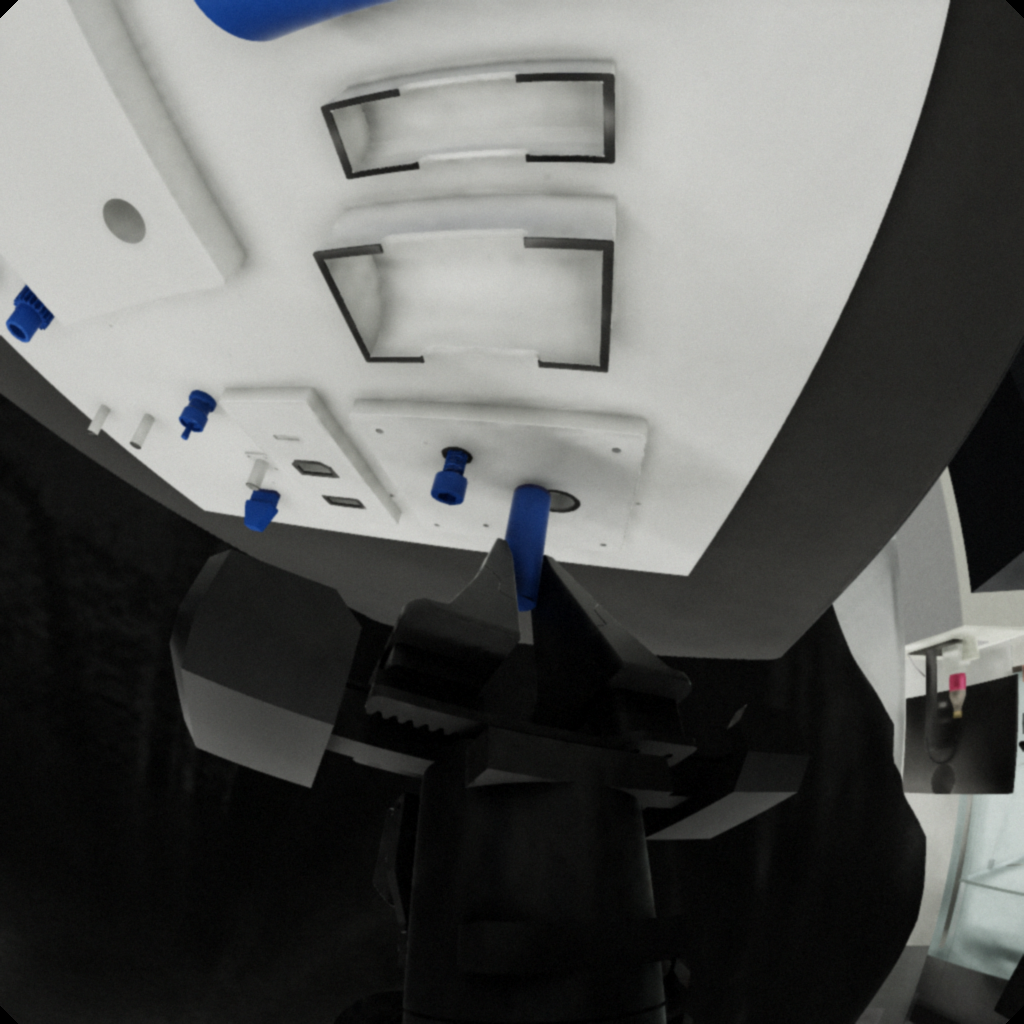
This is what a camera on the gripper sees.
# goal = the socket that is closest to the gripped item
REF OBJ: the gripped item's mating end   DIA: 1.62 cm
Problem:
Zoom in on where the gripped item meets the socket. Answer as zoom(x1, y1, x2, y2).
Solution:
zoom(420, 400, 640, 620)
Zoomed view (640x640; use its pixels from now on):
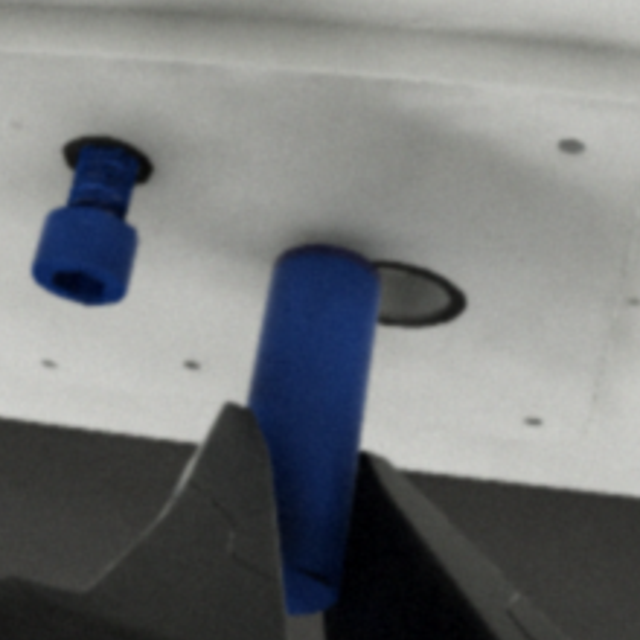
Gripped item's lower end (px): [327, 275]
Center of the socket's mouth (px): [393, 295]
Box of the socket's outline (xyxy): [337, 268, 449, 320]
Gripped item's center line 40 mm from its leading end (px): [285, 522]
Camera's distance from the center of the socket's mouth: 21.4 cm
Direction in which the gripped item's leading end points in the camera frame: [0.16, -0.82, 0.55]
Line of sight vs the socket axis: 64.1°
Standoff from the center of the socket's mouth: 0.0023 m
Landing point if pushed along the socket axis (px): [329, 261]

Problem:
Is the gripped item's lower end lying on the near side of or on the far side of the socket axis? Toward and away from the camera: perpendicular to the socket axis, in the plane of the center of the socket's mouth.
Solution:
Near side

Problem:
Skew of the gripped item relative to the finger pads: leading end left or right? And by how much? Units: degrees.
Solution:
Left, 0.1°

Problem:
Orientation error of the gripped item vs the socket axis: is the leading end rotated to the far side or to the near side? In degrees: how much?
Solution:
Far side, 9.4°

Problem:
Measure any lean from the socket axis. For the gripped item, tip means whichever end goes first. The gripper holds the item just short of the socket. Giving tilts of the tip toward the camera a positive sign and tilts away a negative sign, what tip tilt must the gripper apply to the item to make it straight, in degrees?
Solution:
+9.4°
